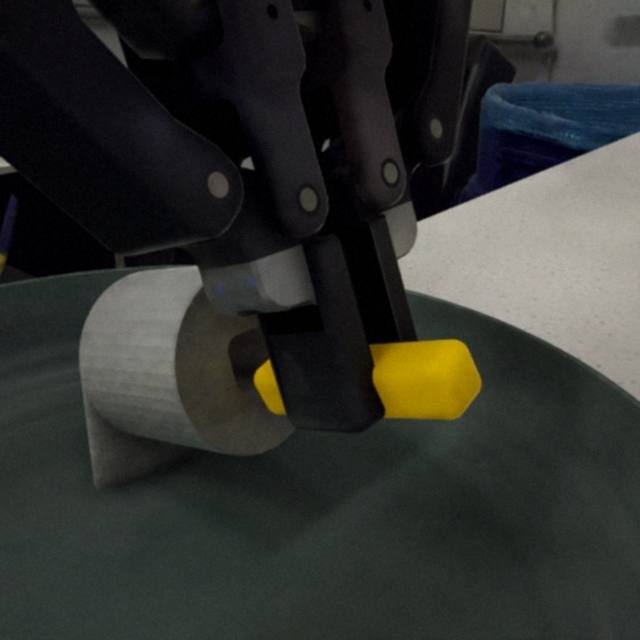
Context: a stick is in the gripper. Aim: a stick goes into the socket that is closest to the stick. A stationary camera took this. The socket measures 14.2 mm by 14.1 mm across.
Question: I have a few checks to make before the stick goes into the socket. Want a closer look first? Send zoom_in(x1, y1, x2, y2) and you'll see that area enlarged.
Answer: zoom_in(170, 230, 410, 470)
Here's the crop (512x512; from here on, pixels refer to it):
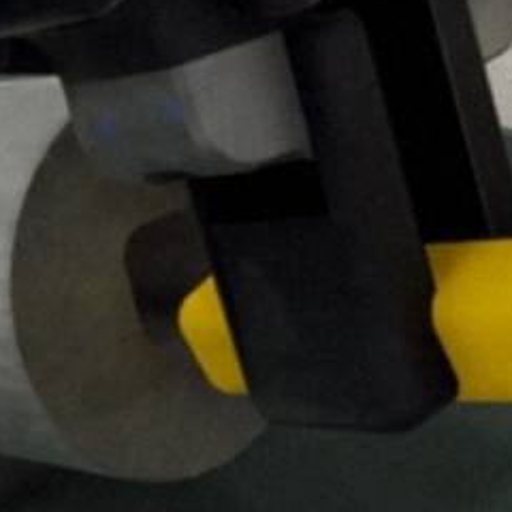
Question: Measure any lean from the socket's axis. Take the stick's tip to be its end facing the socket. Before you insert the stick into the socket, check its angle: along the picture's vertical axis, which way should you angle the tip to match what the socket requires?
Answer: Up
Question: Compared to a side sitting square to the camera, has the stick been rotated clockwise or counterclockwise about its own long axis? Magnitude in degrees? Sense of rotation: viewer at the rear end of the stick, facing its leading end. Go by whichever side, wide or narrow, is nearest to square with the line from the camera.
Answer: Counterclockwise, 35°
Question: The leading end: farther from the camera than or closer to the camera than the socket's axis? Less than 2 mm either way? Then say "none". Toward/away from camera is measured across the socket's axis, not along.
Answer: none
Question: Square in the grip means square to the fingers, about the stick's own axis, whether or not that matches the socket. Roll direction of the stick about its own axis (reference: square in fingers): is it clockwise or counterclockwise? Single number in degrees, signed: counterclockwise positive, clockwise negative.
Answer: 14
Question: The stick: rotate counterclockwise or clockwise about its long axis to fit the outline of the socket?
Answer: Clockwise
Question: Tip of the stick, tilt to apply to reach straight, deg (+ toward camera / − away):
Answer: 2°
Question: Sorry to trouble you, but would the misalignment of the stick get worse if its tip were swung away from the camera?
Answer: Yes
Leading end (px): (219, 324)
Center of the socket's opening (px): (180, 274)
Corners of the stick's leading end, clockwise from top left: (162, 312), (228, 252), (273, 336), (210, 398)
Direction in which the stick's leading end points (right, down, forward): [-0.69, 0.07, 0.72]
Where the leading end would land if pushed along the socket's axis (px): (174, 320)
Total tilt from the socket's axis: 4°
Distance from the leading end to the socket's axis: 5.2 mm
